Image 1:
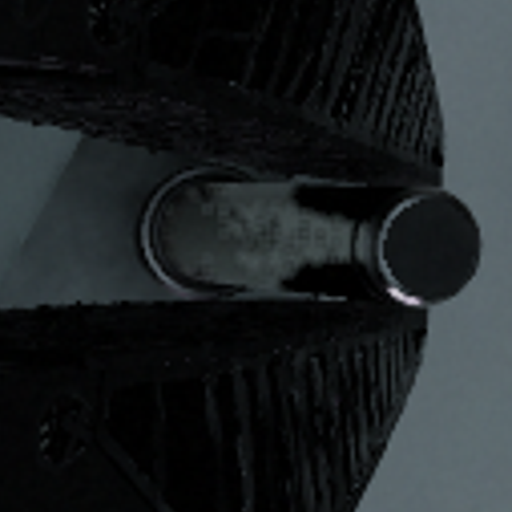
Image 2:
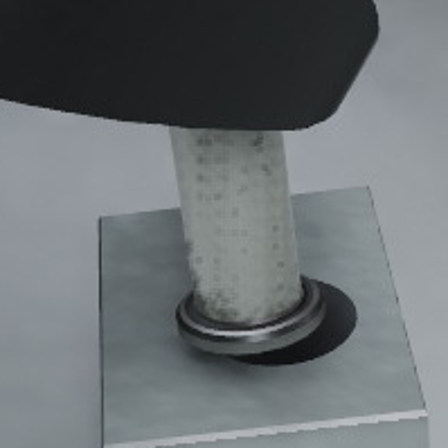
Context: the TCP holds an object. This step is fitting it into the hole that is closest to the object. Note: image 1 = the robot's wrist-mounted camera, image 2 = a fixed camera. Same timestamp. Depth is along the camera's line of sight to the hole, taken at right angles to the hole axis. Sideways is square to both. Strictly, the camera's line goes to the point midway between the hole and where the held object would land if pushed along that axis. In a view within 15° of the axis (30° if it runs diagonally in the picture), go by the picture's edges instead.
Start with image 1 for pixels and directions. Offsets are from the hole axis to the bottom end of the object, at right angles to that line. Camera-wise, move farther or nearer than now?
Farther

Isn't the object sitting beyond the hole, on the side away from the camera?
No

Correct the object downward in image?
No

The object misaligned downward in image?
Yes

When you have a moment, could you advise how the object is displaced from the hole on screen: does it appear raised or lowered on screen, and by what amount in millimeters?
Lowered, 1.9 mm

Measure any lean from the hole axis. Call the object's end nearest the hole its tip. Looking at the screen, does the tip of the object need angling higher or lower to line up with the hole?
Higher

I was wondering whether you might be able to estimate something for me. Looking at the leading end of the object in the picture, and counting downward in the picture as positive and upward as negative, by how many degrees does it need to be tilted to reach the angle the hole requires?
-6°

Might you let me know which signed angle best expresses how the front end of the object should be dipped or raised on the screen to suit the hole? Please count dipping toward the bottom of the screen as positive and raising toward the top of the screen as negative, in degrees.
-6°
